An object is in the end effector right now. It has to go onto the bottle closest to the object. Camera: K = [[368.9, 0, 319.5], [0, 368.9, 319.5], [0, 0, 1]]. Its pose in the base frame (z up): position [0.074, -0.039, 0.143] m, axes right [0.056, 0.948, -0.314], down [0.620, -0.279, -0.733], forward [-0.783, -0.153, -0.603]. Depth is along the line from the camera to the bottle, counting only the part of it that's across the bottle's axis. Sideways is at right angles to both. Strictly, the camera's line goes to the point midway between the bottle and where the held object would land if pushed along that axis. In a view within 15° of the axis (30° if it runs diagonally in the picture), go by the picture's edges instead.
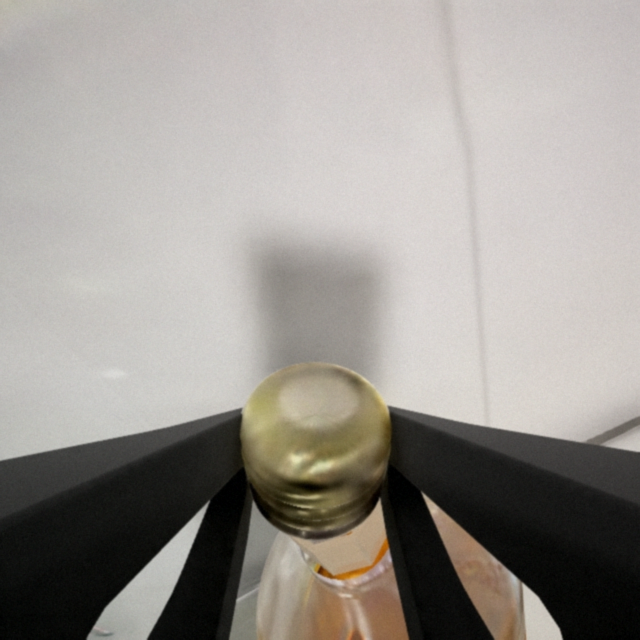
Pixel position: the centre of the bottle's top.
(326, 493)
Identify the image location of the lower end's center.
(316, 466)
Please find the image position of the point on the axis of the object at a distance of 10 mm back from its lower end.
(317, 441)
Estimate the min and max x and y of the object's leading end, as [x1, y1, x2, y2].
[248, 411, 383, 540]
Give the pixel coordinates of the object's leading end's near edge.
(353, 530)
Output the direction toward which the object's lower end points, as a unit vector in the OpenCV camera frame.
[-0.03, 0.76, 0.65]
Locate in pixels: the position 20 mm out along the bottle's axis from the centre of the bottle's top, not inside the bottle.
(293, 446)
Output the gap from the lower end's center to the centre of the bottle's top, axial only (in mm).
7.7 mm
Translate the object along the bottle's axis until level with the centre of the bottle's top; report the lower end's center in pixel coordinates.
(327, 483)
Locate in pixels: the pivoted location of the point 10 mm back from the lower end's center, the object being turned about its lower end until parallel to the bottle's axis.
(300, 441)
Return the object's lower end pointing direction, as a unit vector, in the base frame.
[-0.04, -0.34, -0.94]
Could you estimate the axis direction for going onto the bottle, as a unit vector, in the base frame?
[0.00, 0.00, -1.00]
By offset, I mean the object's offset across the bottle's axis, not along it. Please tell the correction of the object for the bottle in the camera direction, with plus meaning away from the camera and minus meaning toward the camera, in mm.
-1.8 mm
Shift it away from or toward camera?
Toward
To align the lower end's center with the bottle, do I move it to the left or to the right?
left
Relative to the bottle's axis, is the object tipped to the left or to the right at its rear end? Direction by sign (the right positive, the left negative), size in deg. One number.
+16
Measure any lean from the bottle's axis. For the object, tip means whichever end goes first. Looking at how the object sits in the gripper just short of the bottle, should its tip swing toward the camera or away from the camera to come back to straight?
Its tip should swing 12° toward the camera.
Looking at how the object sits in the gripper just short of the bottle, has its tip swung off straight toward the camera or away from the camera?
Its tip has swung 12° away from the camera.
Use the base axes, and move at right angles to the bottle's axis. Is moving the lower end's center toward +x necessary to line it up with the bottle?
yes
